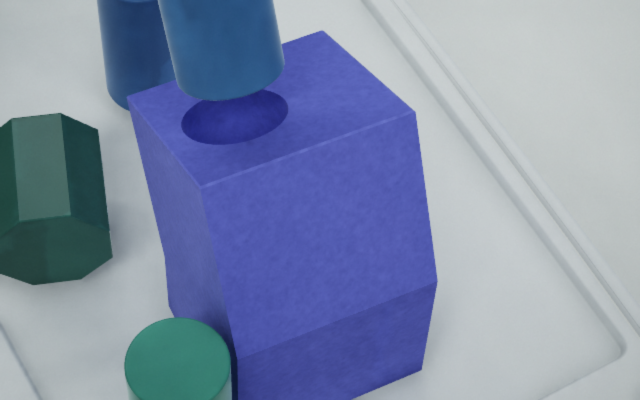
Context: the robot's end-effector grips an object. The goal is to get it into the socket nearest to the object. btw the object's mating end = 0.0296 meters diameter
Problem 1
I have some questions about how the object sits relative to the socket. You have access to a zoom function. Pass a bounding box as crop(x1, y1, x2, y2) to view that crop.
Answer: crop(90, 0, 420, 330)
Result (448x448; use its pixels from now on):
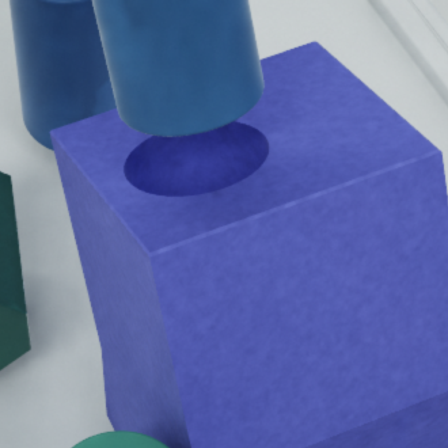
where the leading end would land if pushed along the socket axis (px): (208, 186)
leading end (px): (191, 98)
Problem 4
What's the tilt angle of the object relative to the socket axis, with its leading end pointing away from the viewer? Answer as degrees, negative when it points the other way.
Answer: +1
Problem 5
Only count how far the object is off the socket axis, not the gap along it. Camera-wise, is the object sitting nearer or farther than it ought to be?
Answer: nearer
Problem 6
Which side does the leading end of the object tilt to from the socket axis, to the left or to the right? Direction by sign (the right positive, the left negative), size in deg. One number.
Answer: +1
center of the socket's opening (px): (196, 157)
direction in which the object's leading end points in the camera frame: [0.15, 0.82, 0.56]
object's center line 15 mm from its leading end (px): (177, 32)
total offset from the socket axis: 13.1 mm
